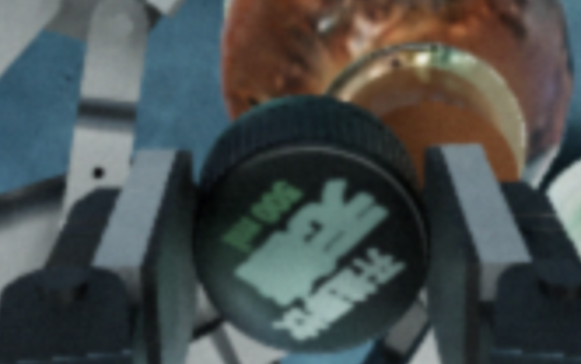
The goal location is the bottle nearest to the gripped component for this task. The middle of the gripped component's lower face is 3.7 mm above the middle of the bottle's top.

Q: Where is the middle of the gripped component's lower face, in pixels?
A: (308, 199)
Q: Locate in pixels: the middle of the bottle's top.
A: (428, 186)
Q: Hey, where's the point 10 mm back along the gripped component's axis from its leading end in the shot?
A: (308, 230)
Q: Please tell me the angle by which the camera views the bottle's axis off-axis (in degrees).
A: 24
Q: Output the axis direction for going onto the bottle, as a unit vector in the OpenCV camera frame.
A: [0.05, -0.29, 0.96]
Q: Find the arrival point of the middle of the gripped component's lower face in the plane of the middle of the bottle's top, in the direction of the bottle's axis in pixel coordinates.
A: (308, 188)
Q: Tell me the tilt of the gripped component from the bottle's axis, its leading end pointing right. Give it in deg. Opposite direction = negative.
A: 0
